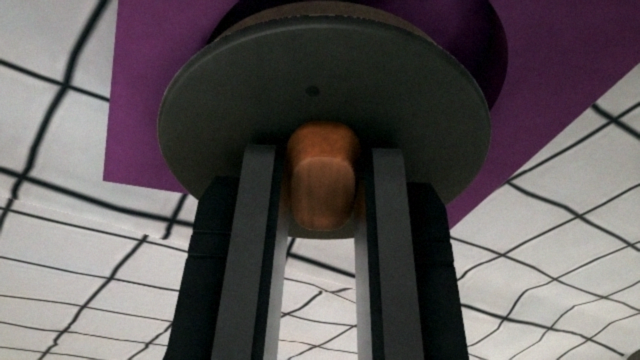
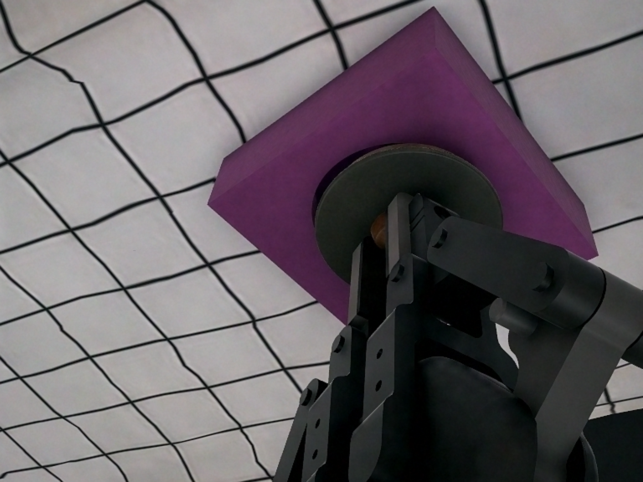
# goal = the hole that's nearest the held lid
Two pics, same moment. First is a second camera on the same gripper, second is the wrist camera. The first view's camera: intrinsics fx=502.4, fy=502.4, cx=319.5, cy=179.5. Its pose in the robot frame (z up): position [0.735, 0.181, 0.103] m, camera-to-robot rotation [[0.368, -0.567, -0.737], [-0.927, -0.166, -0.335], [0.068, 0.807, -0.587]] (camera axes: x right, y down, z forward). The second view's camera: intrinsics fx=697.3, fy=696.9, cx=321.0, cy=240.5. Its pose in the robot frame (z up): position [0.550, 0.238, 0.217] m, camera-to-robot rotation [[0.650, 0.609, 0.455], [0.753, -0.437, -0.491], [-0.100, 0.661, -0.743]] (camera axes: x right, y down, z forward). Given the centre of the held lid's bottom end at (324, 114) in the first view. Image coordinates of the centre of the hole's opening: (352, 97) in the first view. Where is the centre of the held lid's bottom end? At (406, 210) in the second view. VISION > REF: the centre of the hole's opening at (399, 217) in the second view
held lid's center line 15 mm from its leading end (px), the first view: (323, 173)
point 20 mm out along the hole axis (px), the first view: (364, 176)
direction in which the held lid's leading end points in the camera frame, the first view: [0.02, -0.80, 0.60]
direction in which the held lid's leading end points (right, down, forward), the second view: [0.05, -0.61, 0.79]
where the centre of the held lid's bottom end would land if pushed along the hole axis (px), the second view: (406, 204)
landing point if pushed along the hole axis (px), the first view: (322, 102)
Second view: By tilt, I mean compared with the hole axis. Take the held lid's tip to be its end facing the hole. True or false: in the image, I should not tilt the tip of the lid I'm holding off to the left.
True
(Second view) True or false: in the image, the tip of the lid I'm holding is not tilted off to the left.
False
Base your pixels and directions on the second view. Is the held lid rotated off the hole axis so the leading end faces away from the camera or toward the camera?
away
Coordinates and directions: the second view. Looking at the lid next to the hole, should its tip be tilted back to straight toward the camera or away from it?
Its tip should be tilted back toward the camera.
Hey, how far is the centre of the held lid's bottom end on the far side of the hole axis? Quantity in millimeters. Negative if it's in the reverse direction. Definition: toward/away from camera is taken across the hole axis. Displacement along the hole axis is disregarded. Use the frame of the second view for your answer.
-6
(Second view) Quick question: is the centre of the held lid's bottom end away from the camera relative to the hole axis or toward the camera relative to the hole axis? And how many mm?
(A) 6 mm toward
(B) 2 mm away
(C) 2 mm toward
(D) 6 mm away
A
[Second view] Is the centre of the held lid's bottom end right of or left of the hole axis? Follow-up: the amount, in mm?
2 mm right
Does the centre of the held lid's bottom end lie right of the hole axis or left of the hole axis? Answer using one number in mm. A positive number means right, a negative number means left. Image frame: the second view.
2
